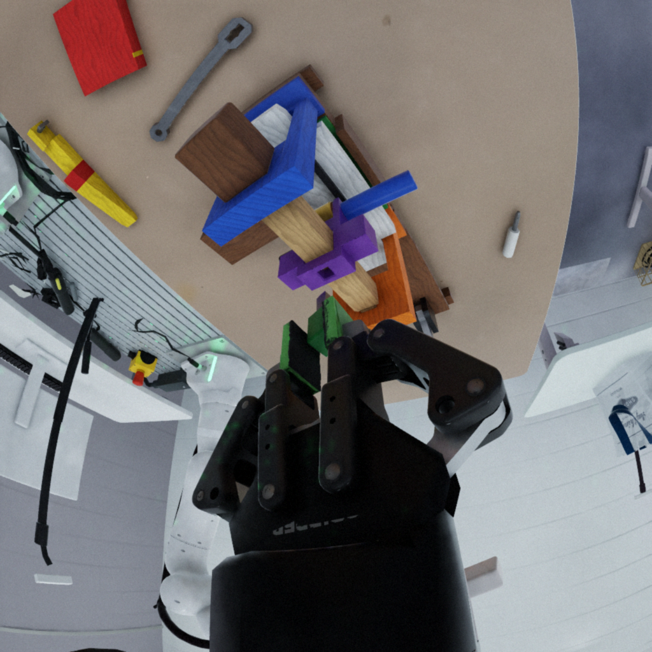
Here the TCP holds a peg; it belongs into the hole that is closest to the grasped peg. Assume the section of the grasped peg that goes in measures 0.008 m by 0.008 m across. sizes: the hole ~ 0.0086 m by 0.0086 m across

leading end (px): (324, 295)
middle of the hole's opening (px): (325, 274)
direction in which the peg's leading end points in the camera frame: [-0.02, -0.56, 0.83]
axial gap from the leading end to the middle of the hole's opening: 11.7 mm
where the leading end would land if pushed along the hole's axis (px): (324, 282)
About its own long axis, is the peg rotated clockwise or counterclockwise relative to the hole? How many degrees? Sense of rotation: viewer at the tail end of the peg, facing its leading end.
Unclear from this view: somewhere between 10 degrees clockwise and 19 degrees counterclockwise. A closer look or another angle would help.
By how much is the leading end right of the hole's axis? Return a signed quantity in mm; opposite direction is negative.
-0.7
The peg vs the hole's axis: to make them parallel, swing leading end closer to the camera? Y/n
yes
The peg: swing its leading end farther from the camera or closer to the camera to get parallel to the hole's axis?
closer
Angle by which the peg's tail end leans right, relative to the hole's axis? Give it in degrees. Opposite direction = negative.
1
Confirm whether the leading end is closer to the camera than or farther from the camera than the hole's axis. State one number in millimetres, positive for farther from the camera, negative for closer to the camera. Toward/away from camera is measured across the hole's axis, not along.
8.3
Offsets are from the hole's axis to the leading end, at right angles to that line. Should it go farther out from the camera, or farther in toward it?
Farther in toward the camera, 8.3 mm.
